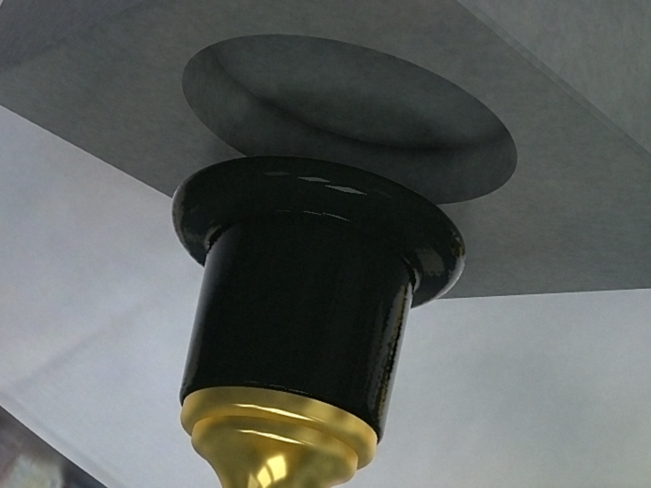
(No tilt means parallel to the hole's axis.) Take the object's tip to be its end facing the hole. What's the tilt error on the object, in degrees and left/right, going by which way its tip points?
4° left

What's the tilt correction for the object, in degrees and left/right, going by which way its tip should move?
4° right

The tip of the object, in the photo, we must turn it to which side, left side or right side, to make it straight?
right

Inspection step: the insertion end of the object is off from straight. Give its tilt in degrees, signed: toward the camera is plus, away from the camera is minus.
-8°

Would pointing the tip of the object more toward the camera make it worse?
No

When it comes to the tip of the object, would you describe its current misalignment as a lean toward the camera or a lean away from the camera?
Away

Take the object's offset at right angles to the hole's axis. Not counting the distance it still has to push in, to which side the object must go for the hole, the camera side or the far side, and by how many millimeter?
To the camera side, 16.6 mm.
